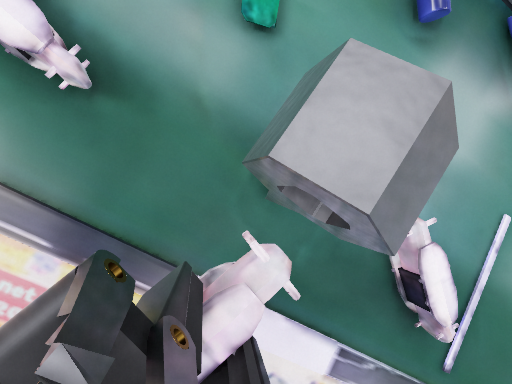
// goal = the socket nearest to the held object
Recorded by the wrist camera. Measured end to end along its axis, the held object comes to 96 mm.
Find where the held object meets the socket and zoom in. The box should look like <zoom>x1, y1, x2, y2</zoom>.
<zoom>130, 50, 440, 360</zoom>
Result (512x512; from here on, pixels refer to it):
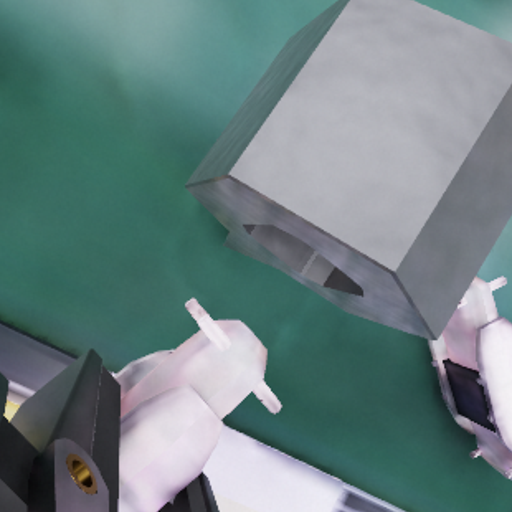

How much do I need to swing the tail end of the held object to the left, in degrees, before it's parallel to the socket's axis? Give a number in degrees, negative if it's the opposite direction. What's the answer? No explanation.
-16

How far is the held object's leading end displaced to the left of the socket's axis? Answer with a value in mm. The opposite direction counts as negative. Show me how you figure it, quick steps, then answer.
Leading end at (252, 334), socket at (300, 258)
Gap along the axis ≈ 23.9 mm
Pushed straight in, it lands at (301, 259)
Its miss has a component of 1.9 px to the right
Scale that way ≈ 3.78 px/mm
Offset = 1.9 / 3.78 = 0.5 mm
Final answer: -0.5

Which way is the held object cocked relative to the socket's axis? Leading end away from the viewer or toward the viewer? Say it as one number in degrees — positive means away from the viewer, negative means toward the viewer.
1
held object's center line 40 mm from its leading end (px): (132, 437)
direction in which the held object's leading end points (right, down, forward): [0.77, -0.63, 0.11]
